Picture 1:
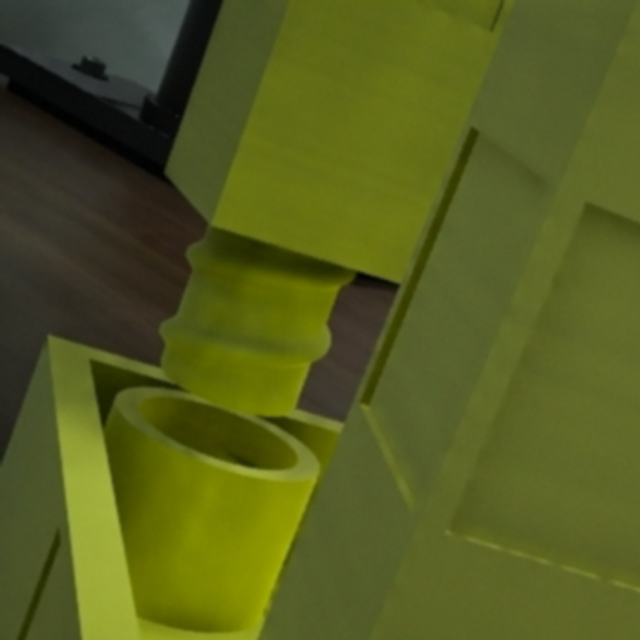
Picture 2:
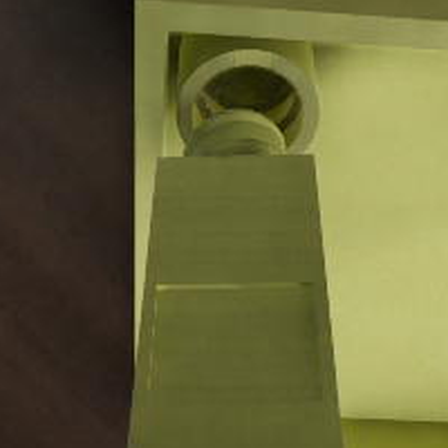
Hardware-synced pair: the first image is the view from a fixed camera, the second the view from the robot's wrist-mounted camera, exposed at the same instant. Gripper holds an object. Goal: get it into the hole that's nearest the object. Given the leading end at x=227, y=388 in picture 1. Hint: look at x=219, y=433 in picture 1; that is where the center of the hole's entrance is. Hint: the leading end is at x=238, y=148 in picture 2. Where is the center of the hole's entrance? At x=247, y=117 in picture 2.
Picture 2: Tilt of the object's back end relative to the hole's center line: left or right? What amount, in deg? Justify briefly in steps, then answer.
Leading end at x=238, y=148
50 mm back along its center line: x=238, y=301
If it were straight, that would be at x=241, y=304
The difference has a component of 3.5 px left
At about 5.47 px/mm, that's 3.5 / 5.47 = 0.6 mm
Its back end leans asin(0.6 / 50) = 1° that way, so its leading end points right
Answer: 1 deg left
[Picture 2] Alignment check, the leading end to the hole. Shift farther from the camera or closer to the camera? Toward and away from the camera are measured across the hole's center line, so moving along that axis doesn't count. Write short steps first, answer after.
Picture 2: leading end at x=238, y=148, hole at x=247, y=117
Picture 1: leading end at x=227, y=388, hole at x=219, y=433
Let g be the gap along the axis, d the offset away from picture 2's camera, and s the offset to the right in picture 2
s ≈ -2.4 mm
In picture 2 it looks 6.4 mm out along the axis: 0.53 g + 0.85 d + 0.01 s = 6.4
In picture 1 it looks 6.5 mm out along the axis: 0.96 g - 0.28 d + 0.1 s = 6.5
Solving: g = 7.8 mm, d = 2.7 mm
Answer: closer
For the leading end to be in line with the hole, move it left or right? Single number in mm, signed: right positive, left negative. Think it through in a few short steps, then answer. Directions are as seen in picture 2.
Leading end at x=238, y=148, hole at x=247, y=117
Gap along the axis ≈ 7.8 mm
Pushed straight in, it lands at x=237, y=128
Its miss has a component of 10.6 px left
Scale that way ≈ 4.47 px/mm
Offset = 10.6 / 4.47 = 2.4 mm
Answer: +2.4
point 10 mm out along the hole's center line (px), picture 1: x=242, y=373
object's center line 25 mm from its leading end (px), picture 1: x=284, y=231
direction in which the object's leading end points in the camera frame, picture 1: [-0.38, 0.90, 0.21]
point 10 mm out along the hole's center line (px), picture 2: x=248, y=142
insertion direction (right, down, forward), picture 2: [-0.01, -0.75, 0.67]
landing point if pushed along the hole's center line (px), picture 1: x=209, y=436
